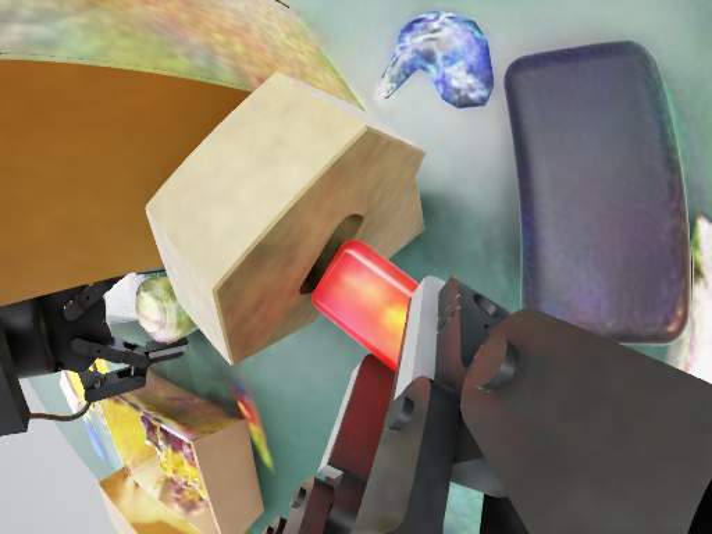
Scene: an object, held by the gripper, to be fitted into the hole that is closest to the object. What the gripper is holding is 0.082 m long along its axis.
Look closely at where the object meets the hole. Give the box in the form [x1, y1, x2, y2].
[230, 150, 430, 350]
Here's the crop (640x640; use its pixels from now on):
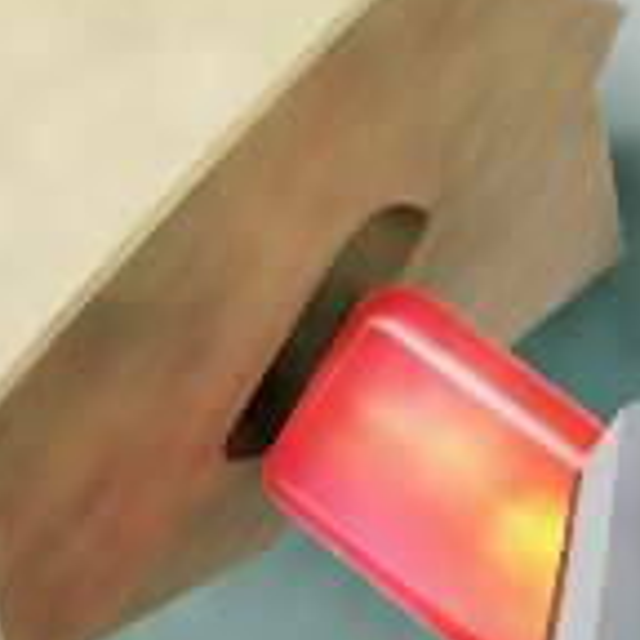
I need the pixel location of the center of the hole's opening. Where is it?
(324, 339)
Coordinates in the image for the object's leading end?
(320, 378)
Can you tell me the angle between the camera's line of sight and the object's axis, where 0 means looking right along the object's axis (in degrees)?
74
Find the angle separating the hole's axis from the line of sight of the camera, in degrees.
71
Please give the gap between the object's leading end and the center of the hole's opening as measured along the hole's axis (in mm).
2.2
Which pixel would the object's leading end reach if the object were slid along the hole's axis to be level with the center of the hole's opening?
(302, 361)
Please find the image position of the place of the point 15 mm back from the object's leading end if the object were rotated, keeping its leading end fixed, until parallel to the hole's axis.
(447, 490)
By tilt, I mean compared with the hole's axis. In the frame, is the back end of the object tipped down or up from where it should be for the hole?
up
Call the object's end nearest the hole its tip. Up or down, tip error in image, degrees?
Down 3°
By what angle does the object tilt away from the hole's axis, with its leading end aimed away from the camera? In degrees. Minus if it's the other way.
-1
